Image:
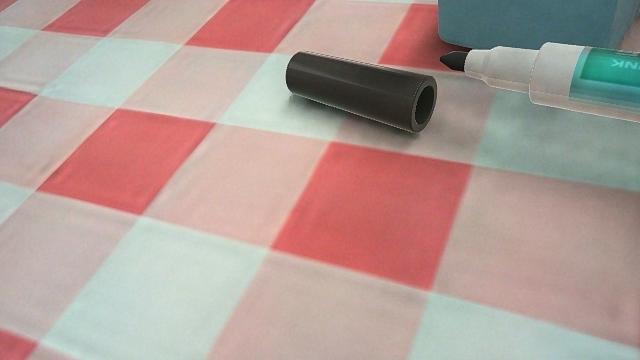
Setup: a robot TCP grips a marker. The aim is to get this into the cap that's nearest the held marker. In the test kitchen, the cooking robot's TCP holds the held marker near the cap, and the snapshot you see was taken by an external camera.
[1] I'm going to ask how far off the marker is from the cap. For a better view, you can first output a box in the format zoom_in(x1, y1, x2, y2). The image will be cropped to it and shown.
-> zoom_in(350, 0, 570, 220)
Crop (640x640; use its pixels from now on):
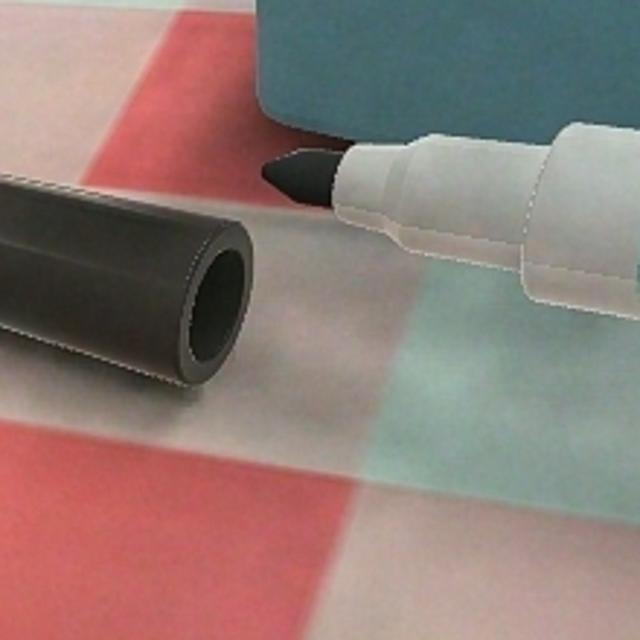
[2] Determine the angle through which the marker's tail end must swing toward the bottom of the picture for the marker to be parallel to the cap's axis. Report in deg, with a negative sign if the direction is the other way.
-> 3.4
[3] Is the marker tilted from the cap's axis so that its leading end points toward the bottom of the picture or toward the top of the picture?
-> down
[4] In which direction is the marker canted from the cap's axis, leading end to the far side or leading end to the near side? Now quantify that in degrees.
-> 1.6° to the far side
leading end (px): (262, 170)
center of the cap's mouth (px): (217, 305)
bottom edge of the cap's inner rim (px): (201, 362)
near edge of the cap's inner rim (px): (194, 302)
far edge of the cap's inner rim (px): (238, 308)
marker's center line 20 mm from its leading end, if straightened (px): (473, 215)
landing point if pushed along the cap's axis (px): (257, 168)
